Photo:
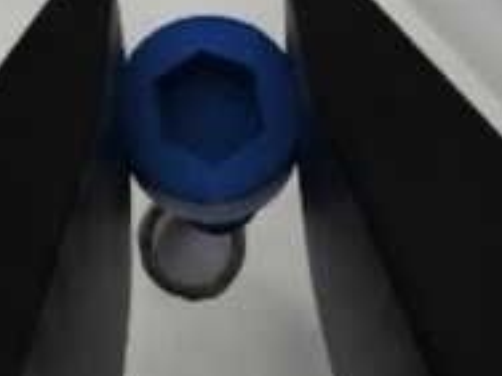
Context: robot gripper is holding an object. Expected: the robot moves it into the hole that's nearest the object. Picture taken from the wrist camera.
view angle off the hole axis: 8°
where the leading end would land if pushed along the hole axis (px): [215, 238]
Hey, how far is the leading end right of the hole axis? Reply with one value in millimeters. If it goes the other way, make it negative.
2.8
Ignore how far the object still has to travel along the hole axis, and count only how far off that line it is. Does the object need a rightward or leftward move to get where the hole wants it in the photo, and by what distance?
Leftward, 2.8 mm
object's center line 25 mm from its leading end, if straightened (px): [217, 117]
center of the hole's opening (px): [191, 241]
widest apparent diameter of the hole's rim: 83 px
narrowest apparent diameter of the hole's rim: 78 px
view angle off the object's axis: 11°
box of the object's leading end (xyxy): [170, 140, 263, 235]
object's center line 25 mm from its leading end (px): [208, 115]
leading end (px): [216, 186]
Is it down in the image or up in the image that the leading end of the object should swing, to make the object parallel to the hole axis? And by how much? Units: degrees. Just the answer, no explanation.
0°
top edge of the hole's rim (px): [190, 200]
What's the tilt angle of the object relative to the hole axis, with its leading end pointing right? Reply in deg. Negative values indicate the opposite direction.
1
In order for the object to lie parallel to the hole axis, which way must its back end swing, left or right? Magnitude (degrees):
right, 1°
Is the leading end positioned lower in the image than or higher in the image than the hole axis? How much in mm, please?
higher, 0.2 mm
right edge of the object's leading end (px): [263, 185]
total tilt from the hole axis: 1°
